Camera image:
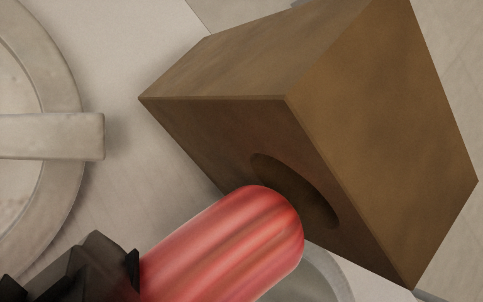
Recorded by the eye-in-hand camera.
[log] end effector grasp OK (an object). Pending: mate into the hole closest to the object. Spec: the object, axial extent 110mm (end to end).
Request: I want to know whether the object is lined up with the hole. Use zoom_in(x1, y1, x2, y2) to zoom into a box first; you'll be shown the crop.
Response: zoom_in(170, 92, 380, 302)
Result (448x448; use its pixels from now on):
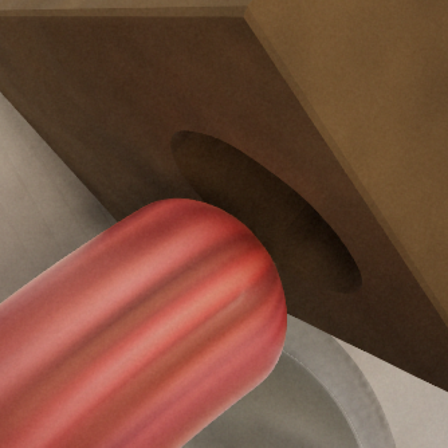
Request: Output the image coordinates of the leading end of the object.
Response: (243,232)
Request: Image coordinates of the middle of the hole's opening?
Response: (260,213)
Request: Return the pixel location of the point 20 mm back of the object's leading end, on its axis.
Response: (138,345)
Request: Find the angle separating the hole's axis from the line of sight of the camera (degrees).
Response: 72
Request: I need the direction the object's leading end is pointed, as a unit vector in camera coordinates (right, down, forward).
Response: [0.69, -0.65, 0.33]
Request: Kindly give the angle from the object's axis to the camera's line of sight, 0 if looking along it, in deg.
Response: 71
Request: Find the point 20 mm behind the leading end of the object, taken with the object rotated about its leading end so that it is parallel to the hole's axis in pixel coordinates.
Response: (146,353)
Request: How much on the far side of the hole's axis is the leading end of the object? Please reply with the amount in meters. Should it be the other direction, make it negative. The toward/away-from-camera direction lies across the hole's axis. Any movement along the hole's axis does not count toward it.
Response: +0.002
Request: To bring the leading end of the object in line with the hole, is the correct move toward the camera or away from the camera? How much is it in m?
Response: 0.002 m toward
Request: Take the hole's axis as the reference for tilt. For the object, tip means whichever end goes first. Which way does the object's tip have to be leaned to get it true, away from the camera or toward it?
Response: Toward
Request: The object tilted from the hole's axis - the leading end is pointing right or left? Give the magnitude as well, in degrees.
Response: 4 degrees right
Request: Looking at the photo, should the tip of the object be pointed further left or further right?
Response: It should be pointed further left.
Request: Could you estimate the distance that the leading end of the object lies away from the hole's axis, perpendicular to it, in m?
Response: 0.002
